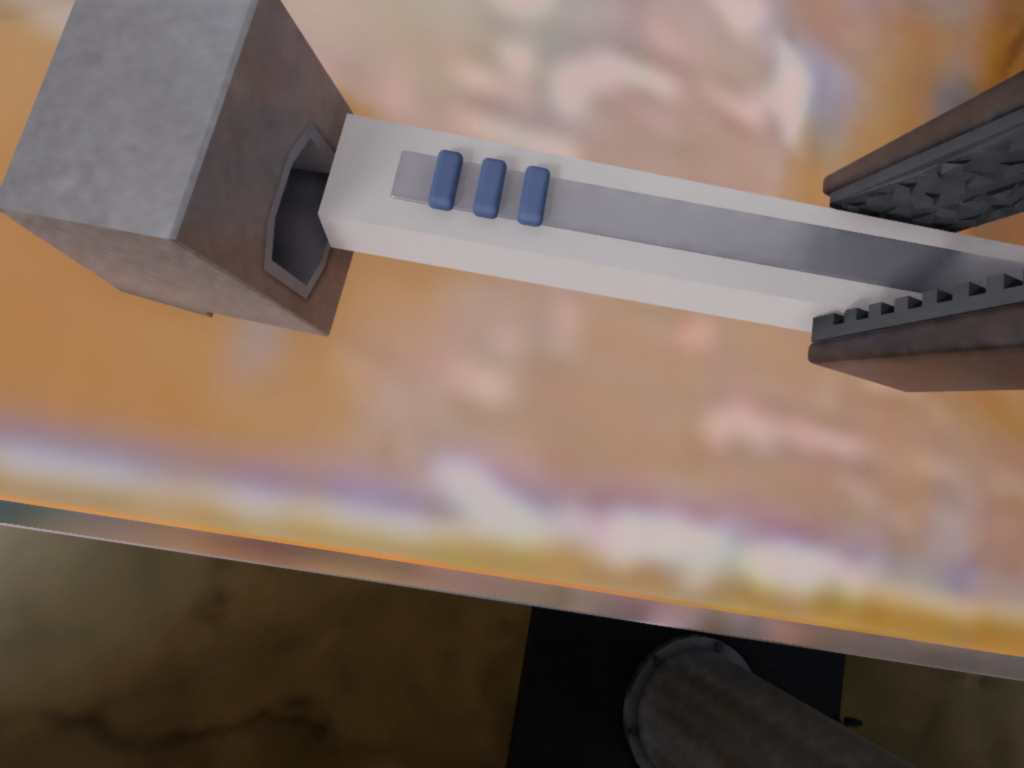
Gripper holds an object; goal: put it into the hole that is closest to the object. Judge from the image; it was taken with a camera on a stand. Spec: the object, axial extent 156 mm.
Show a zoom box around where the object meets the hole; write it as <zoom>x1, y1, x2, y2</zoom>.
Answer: <zoom>180, 0, 750, 570</zoom>
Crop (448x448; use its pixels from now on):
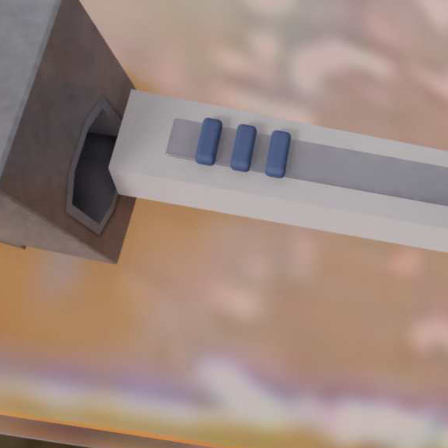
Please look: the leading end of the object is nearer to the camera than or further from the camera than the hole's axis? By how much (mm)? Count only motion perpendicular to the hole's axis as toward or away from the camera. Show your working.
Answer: Leading end at (124, 142), hole at (100, 168)
Gap along the axis ≈ 4.0 mm
Pushed straight in, it lands at (107, 140)
Its miss has a component of 4.6 px further from the camera
Scale that way ≈ 2.57 px/mm
Offset = 4.6 / 2.57 = 1.8 mm
Answer: 1.8 mm further
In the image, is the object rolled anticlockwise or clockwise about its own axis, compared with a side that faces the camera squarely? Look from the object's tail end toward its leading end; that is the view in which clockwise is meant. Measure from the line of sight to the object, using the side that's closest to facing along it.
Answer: clockwise
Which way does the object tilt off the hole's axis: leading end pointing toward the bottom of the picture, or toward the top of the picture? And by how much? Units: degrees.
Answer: 1° up
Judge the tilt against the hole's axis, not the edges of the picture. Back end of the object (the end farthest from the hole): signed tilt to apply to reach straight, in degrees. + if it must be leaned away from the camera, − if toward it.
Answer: -12°
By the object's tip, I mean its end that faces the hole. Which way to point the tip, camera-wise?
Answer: Away from the camera.
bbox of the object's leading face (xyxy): [108, 89, 139, 194]
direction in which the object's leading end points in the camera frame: [-0.99, -0.17, -0.02]
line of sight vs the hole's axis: 59°
